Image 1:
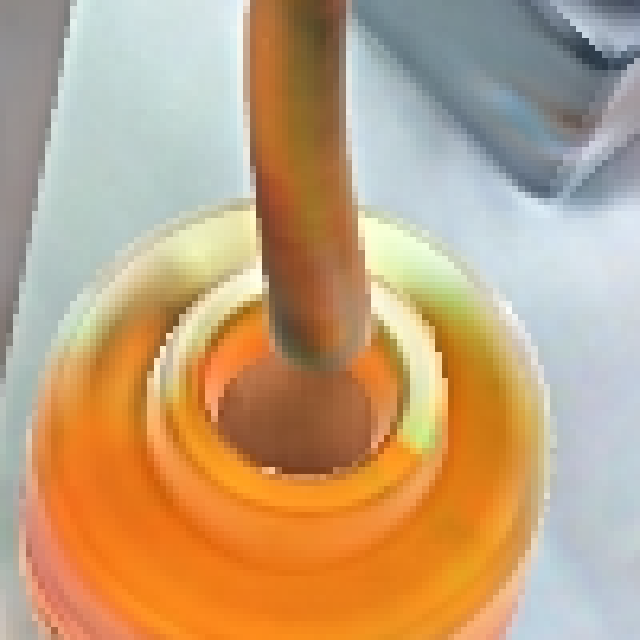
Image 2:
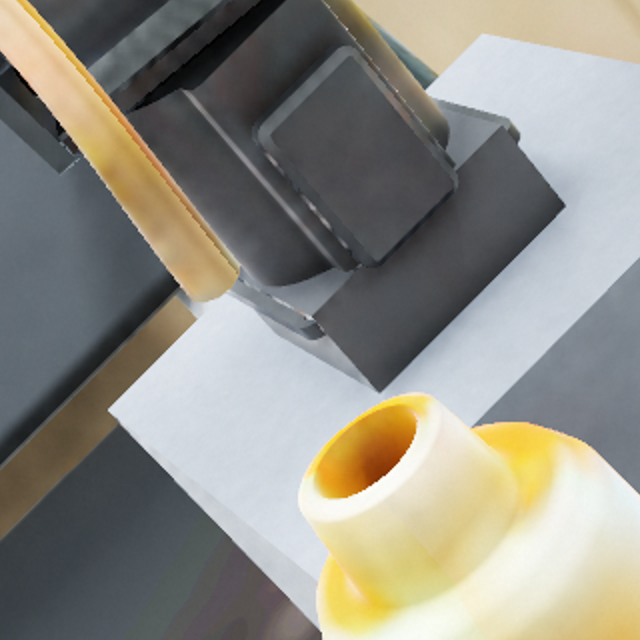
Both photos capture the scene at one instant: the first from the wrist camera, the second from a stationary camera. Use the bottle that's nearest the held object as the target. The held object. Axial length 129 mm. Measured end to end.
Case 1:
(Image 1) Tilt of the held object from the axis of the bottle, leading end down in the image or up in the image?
down
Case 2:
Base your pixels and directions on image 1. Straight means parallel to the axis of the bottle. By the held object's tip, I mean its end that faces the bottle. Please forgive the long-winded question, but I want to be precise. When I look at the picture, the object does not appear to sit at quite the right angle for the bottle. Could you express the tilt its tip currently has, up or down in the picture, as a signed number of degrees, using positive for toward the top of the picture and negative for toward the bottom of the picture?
-9°
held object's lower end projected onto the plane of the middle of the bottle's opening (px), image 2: (361, 442)
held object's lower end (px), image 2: (219, 285)
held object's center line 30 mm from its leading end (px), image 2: (52, 109)
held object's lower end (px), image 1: (319, 330)
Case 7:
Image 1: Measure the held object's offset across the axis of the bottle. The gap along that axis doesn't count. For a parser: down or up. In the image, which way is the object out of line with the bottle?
down
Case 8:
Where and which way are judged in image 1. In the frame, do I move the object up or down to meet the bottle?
up
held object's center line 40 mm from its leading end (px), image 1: (354, 57)
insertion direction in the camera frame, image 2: [0.64, 0.65, 0.41]
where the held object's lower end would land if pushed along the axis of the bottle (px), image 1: (302, 414)
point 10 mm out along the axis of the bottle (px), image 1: (310, 351)
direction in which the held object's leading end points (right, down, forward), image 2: [0.62, 0.57, 0.54]
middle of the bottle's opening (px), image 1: (304, 381)
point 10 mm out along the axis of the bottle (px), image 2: (314, 396)
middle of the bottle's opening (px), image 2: (365, 453)
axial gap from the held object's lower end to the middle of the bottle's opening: 27.2 mm
